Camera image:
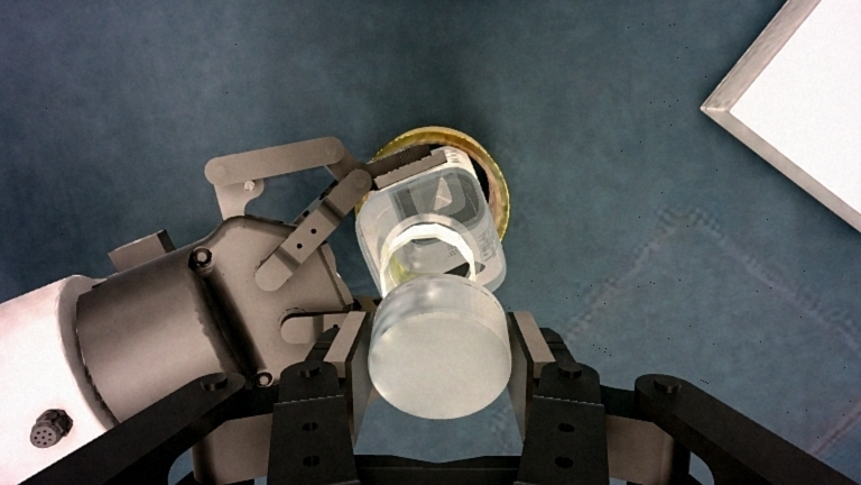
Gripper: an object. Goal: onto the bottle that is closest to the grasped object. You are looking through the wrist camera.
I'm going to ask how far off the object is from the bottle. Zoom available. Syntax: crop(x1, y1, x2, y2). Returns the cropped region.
crop(300, 160, 580, 440)
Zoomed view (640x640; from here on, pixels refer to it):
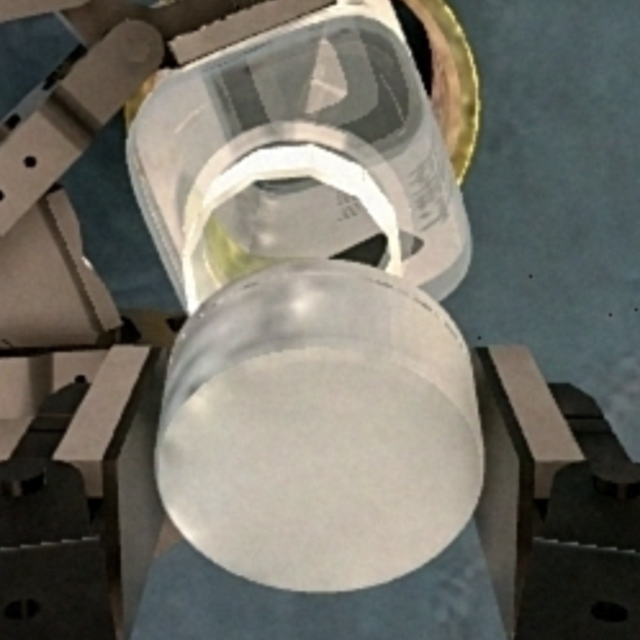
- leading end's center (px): (319, 385)
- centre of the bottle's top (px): (292, 274)
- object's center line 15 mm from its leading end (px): (318, 462)
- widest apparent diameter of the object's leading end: 304 px
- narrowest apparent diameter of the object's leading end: 241 px
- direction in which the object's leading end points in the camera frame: [0.02, -0.48, 0.87]
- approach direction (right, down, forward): [0.03, -0.26, 0.96]
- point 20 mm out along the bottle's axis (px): (287, 321)
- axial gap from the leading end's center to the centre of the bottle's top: 29.0 mm
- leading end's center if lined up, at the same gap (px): (285, 347)
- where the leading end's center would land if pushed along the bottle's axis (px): (321, 307)

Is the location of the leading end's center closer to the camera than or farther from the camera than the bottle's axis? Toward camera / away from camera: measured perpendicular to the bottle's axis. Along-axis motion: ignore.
farther

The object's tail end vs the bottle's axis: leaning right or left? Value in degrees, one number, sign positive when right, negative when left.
1

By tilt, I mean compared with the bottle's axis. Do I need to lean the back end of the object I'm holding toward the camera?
Yes.

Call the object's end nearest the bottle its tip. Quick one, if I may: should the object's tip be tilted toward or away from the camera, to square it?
Away
